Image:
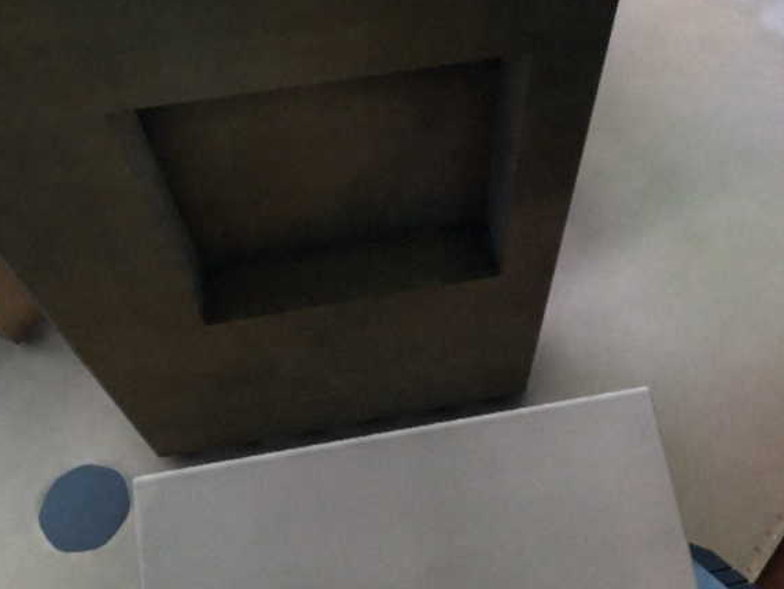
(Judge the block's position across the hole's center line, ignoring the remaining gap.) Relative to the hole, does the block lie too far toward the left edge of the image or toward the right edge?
It lies too far toward the right edge.

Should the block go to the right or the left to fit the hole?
It should go to the left.

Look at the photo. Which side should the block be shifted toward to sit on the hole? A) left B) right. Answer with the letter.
A

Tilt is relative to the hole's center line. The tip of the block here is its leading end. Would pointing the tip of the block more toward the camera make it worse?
Yes

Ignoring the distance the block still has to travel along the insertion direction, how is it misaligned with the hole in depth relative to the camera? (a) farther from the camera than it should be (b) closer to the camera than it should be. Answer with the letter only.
a

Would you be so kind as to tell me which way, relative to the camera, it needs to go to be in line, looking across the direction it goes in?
Toward the camera
